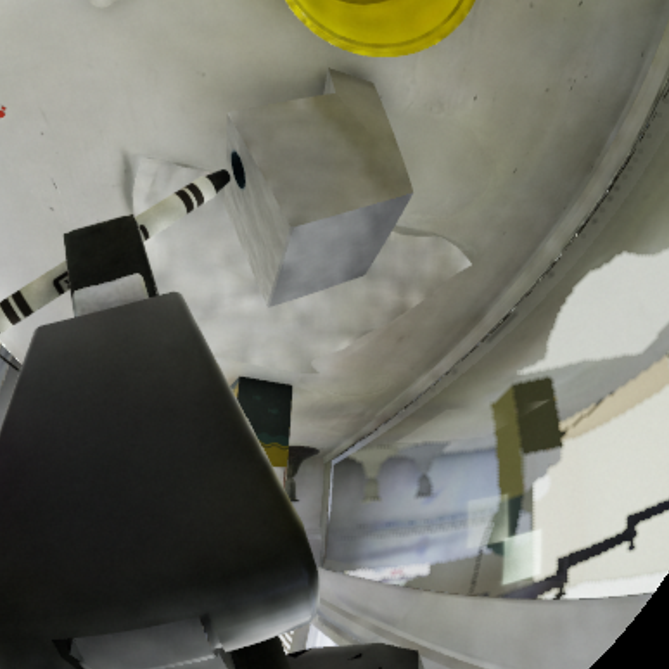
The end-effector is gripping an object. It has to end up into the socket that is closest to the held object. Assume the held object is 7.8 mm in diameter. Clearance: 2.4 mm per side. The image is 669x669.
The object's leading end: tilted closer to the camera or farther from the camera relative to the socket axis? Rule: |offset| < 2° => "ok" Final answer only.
Farther
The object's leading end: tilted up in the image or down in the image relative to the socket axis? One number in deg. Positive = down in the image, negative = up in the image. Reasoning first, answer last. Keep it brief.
Leading end at (227, 174)
50 mm back along its center line: (99, 254)
If it were straight, that would be at (79, 211)
The difference has a component of 43.9 px down in the image
At about 3.24 px/mm, that's 43.9 / 3.24 = 13.5 mm
Its tail end leans asin(13.5 / 50) = 16° that way, so its leading end points up in the image
Final answer: -16
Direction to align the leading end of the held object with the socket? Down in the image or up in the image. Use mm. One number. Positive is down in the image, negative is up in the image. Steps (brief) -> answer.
Leading end at (227, 174), socket at (238, 170)
Gap along the axis ≈ 2.5 mm
Pushed straight in, it lands at (234, 172)
Its miss has a component of 1.8 px down in the image
Scale that way ≈ 3.05 px/mm
Offset = 1.8 / 3.05 = 0.6 mm
Final answer: -0.6
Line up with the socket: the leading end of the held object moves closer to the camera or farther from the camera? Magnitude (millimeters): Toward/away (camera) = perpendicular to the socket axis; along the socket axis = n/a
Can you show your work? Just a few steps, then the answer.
Leading end at (227, 174), socket at (238, 170)
Gap along the axis ≈ 2.5 mm
Pushed straight in, it lands at (234, 172)
Its miss has a component of 4.3 px farther from the camera
Scale that way ≈ 0.84 px/mm
Offset = 4.3 / 0.84 = 5.1 mm
Final answer: 5.1 mm closer
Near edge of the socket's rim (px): (243, 168)
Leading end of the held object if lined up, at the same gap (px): (230, 171)
